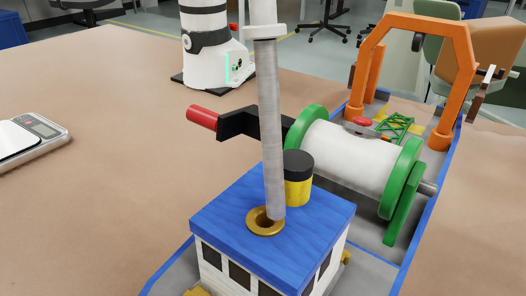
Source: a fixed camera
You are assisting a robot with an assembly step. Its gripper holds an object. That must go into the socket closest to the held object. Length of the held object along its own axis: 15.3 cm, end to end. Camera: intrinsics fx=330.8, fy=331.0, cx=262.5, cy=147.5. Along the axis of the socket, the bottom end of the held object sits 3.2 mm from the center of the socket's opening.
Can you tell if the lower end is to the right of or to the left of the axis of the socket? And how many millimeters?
Right, 4.8 mm

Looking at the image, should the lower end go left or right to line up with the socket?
Left

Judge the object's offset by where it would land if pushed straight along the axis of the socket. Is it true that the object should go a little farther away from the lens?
Yes

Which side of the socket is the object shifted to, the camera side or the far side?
The camera side, 2.2 mm.

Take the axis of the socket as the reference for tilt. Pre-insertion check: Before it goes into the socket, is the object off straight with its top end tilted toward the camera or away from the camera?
Its top end is tilted 13° away from the camera.

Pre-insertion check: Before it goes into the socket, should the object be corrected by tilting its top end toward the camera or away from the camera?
Its top end should be tilted 13° toward the camera.

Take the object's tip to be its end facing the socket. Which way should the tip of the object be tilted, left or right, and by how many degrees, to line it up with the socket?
Left, 6 degrees

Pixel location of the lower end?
[276, 218]

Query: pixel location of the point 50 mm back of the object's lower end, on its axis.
[268, 101]

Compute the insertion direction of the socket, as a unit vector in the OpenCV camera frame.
[-0.02, 0.82, 0.57]

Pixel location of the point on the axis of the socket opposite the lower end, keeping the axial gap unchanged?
[265, 213]

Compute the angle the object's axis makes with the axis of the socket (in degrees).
14 degrees

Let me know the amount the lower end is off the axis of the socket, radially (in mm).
5.3 mm
